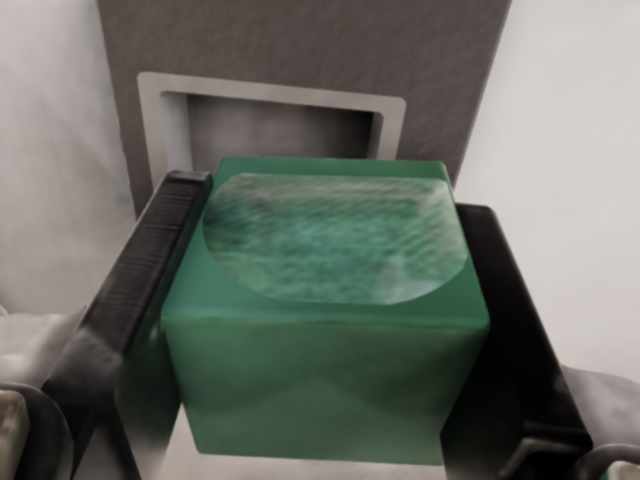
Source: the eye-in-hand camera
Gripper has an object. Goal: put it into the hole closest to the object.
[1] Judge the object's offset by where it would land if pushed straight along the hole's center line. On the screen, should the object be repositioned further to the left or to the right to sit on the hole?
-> It should be repositioned further to the left.
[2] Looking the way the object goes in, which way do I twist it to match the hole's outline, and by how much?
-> Clockwise, 5°
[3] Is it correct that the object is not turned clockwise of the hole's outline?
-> Yes
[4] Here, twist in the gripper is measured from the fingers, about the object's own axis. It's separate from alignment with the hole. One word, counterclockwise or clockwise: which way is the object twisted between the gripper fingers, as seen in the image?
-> counterclockwise
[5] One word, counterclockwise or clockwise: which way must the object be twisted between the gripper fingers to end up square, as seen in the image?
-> clockwise
